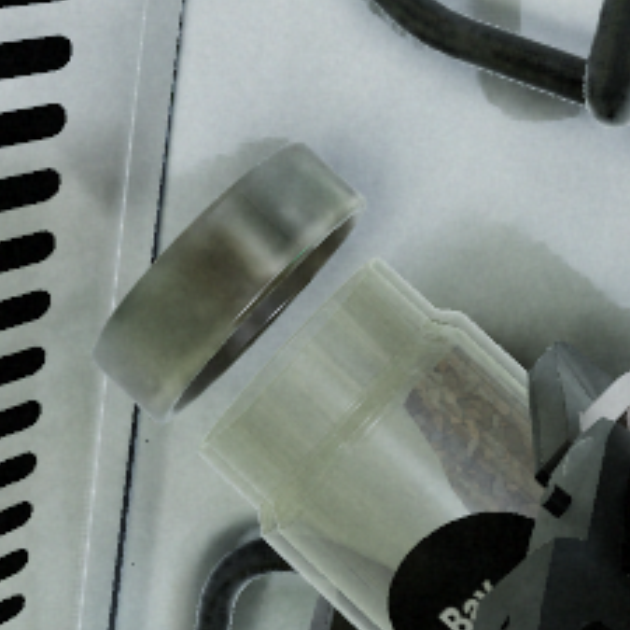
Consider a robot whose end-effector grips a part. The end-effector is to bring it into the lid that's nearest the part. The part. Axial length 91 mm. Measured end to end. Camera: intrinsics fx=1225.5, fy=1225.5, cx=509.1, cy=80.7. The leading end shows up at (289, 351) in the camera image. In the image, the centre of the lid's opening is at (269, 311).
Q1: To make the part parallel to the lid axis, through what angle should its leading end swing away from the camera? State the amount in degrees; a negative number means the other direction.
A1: -1

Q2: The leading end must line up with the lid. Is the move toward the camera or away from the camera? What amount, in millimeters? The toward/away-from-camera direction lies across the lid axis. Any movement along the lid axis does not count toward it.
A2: Unclear from this view: probably between 15.0 mm toward and 6.0 mm away. I'd look again from closer, or from another side.

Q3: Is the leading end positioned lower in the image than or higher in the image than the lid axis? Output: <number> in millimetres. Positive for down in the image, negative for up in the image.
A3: 2.2

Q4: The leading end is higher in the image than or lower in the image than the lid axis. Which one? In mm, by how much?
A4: Lower, 2.2 mm
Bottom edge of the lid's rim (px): (173, 413)
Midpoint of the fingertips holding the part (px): (488, 497)
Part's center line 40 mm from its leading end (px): (490, 537)
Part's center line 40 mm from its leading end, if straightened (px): (490, 536)
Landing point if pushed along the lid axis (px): (259, 323)
